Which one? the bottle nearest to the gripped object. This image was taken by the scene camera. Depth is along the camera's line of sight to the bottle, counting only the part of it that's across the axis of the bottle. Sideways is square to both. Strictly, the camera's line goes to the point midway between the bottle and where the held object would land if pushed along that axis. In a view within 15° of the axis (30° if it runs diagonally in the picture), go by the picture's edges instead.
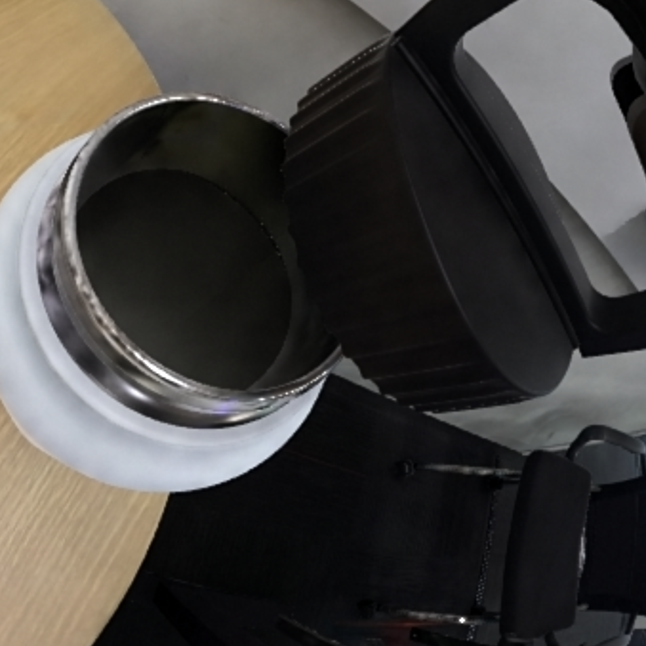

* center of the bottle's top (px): [239, 225]
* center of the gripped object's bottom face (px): [419, 232]
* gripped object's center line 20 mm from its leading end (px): [510, 196]
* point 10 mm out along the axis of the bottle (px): [269, 197]
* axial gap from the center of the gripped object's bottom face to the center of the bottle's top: 9.4 mm
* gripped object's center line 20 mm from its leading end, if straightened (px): [502, 185]
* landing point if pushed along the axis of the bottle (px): [386, 250]
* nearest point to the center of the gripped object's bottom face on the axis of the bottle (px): [267, 199]
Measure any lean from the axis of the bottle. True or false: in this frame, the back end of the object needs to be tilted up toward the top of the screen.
True
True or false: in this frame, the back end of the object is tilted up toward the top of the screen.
False
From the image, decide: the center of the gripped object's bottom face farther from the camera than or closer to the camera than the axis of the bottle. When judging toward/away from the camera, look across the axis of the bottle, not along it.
farther
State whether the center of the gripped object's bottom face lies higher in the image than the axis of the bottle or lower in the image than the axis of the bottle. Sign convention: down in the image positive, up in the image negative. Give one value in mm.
19.0
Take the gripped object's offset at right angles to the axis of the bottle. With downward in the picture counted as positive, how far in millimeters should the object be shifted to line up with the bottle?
-19.0 mm
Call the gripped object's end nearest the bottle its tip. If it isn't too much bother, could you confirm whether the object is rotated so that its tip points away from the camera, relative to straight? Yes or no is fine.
No
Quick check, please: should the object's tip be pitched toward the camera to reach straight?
No
